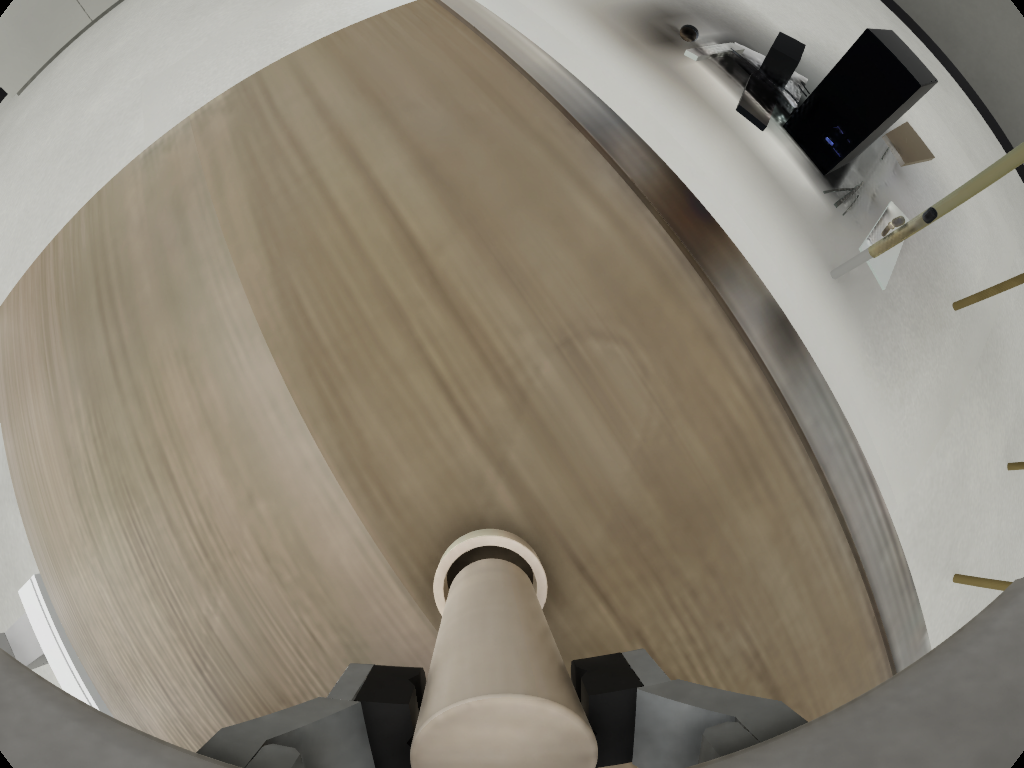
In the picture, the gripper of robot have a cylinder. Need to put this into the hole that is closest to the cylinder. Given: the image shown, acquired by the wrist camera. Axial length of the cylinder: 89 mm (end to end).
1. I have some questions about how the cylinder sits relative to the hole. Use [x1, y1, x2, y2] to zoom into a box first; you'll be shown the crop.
[330, 448, 650, 768]
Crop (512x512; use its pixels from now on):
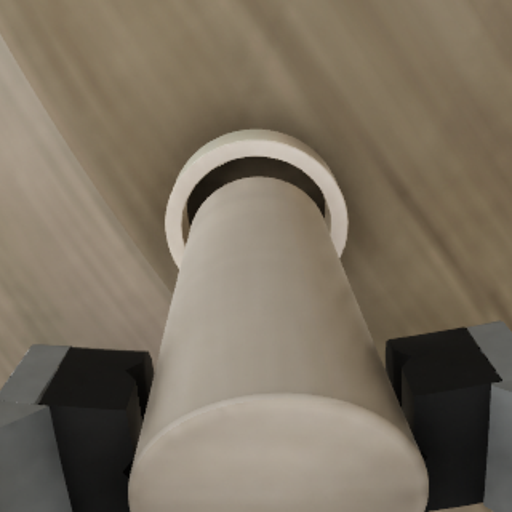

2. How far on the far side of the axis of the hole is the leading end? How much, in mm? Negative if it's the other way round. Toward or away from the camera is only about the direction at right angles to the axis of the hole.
+2

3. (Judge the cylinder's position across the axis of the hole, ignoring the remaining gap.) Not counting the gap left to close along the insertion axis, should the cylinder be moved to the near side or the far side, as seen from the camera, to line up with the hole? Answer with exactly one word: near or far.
near

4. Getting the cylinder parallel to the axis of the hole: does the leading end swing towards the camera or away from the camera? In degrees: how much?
1° away

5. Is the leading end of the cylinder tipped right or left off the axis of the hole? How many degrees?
0°

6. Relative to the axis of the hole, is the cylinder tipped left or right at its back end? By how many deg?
0°

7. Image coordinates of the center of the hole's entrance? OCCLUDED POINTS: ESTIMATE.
[256, 227]

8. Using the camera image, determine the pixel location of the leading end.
[258, 240]

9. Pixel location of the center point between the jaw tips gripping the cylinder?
[271, 387]

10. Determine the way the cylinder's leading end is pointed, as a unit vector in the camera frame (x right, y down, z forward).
[-0.06, 0.15, 0.99]

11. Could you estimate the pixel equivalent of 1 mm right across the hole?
4.6

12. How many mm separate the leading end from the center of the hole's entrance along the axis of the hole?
4 mm

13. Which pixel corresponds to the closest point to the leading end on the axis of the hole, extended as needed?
[256, 233]

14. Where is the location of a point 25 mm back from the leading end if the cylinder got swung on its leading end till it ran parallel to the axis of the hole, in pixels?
[260, 283]

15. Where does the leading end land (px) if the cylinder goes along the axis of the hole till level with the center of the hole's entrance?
[258, 234]

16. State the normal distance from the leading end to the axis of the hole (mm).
2

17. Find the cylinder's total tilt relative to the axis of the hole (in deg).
1
